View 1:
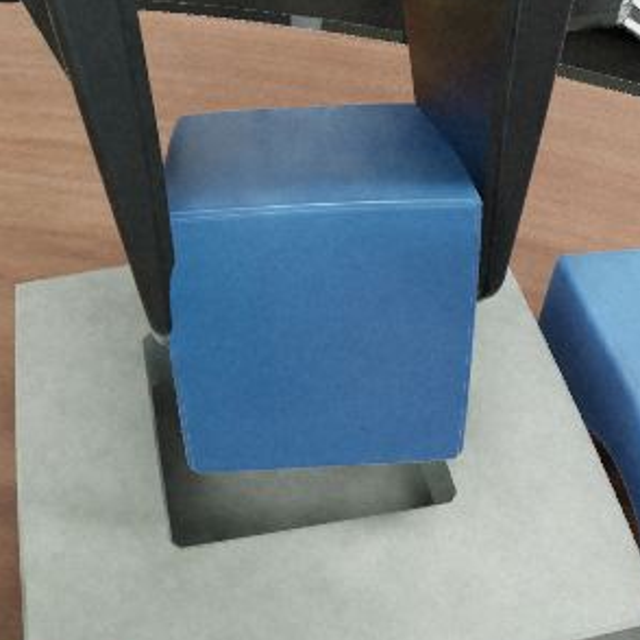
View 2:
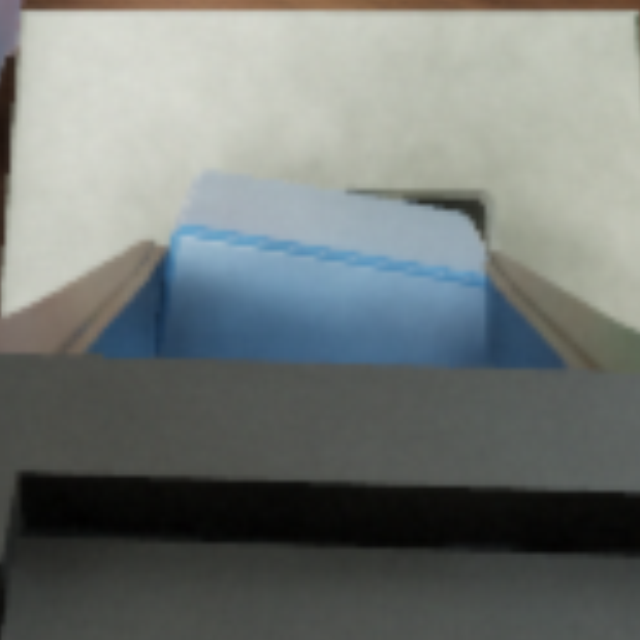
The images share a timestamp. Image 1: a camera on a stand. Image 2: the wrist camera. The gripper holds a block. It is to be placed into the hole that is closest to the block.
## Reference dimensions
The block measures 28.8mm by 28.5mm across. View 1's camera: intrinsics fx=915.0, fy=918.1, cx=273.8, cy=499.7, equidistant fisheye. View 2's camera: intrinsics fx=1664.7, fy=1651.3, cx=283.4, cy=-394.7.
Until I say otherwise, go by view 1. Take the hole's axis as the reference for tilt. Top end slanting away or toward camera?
away
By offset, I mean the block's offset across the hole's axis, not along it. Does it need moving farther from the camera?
Yes.
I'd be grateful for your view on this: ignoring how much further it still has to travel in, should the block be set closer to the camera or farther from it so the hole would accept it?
farther
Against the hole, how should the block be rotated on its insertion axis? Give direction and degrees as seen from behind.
Anticlockwise 9.0°
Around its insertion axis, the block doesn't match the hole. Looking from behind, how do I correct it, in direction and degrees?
Counter-clockwise by 9.0°
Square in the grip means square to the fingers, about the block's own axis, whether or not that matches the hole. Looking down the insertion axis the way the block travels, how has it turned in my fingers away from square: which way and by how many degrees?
Clockwise, 7.7 degrees
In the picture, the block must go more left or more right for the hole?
More left
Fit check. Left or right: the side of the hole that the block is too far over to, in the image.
Right
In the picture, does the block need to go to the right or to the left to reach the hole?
It needs to go to the left.
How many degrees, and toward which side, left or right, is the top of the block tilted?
2.9 degrees, left
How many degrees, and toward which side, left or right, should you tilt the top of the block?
2.9 degrees, right
